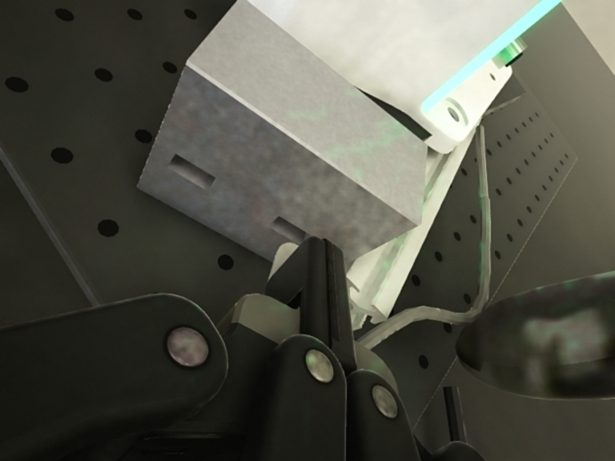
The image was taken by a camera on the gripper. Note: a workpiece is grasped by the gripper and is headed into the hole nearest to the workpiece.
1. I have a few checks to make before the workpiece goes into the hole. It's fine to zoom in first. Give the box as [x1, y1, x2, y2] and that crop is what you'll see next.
[240, 190, 340, 290]
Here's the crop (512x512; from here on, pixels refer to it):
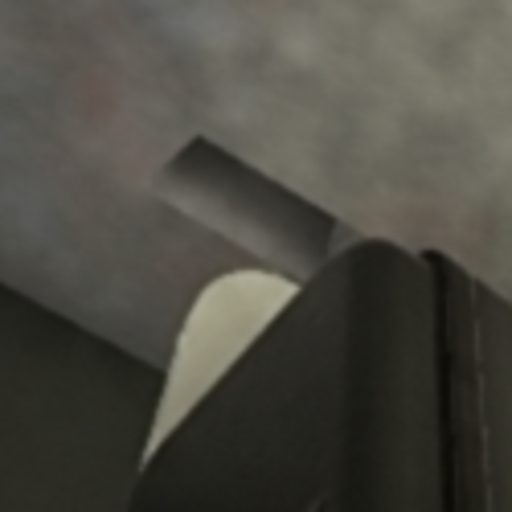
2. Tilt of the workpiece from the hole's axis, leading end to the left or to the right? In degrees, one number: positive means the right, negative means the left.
-2
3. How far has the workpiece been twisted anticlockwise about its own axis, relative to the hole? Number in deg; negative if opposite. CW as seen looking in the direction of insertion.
15
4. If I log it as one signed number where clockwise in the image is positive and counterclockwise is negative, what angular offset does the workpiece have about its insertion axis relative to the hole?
-15°
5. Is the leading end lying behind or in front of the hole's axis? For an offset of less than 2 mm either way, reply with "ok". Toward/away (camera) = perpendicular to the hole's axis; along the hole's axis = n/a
ok
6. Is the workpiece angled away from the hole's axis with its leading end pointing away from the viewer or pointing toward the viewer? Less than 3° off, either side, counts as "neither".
neither
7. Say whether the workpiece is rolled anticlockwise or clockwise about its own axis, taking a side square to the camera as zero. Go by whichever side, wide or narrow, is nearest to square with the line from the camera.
Clockwise
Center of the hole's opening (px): (259, 215)
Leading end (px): (272, 290)
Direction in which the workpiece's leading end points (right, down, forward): [0.19, -0.78, 0.60]
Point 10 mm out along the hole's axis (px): (212, 352)
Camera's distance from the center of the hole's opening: 11.4 cm
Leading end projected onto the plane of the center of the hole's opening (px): (292, 226)
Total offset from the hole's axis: 0.2 cm
